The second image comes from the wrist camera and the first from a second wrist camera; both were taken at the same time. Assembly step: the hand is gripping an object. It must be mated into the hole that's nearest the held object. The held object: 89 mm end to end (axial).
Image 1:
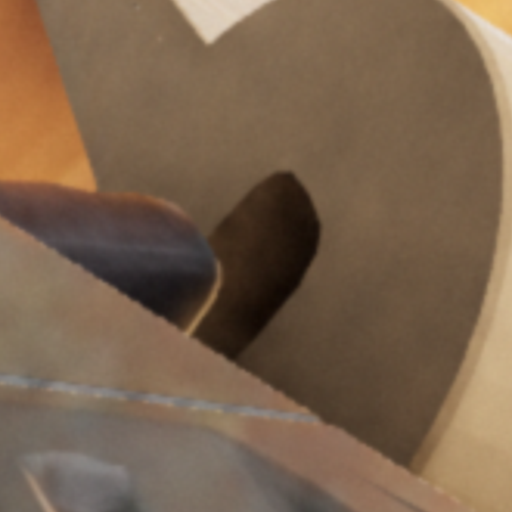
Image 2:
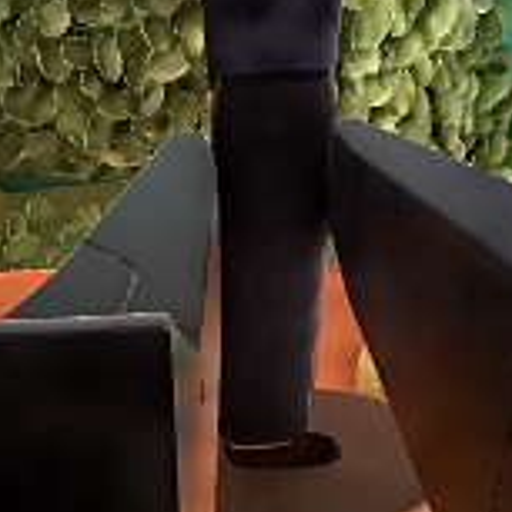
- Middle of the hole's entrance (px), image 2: (282, 450)
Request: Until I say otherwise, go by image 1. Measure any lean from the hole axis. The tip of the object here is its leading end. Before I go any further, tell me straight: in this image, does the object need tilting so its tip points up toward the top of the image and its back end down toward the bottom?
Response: No
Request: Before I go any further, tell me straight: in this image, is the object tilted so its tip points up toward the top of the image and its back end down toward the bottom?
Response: Yes
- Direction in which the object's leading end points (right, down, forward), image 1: [0.68, 0.18, 0.71]
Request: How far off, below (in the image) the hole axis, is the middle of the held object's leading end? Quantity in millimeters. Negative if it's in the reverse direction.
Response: 2.9
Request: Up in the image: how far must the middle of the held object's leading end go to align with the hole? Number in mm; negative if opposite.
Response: 2.9
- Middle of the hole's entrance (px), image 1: (233, 281)
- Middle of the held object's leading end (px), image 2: (260, 436)
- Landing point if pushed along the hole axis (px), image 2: (259, 451)
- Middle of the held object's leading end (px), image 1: (177, 300)
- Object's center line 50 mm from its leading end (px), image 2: (273, 154)
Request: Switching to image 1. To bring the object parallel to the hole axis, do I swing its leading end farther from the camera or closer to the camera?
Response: Closer
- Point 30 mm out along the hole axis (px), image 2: (290, 257)
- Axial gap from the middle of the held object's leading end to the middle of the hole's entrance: 2.5 mm
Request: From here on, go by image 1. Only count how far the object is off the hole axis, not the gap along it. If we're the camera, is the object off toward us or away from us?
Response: away from us
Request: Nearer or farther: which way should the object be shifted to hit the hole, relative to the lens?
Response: Nearer
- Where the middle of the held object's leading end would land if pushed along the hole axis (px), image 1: (205, 314)
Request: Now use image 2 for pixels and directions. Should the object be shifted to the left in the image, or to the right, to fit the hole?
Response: It should be shifted to the right.
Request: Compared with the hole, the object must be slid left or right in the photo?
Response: Right
